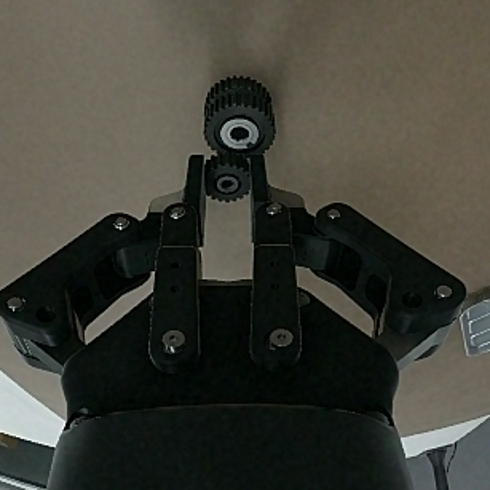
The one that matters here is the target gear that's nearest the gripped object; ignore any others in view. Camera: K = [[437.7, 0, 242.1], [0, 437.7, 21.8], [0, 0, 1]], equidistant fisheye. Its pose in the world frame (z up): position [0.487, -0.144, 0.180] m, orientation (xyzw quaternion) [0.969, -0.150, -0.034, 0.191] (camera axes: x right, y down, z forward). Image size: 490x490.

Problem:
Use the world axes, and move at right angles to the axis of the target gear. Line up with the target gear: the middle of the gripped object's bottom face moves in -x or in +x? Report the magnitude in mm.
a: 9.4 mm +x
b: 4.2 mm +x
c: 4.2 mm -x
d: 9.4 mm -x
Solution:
a
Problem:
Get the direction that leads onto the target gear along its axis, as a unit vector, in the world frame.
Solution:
[0.00, 0.00, -1.00]
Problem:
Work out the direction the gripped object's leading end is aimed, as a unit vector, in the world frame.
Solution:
[-0.09, -0.05, -0.99]
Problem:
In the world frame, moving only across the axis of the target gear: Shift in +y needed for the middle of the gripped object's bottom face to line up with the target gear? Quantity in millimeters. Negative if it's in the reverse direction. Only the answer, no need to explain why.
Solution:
11.0
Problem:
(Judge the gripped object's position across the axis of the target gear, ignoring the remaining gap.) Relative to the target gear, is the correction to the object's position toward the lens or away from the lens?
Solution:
Toward the lens
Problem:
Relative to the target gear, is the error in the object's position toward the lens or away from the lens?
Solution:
Away from the lens
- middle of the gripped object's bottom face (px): (226, 171)
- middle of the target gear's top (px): (239, 134)
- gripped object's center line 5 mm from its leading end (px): (227, 177)
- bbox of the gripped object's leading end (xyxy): [201, 150, 251, 189]
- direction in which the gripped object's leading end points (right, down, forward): [-0.07, -0.31, 0.95]
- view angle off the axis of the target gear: 37°
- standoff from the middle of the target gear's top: 10.1 mm
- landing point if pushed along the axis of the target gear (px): (227, 156)
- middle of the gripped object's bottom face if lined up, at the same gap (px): (239, 148)
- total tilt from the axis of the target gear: 6°
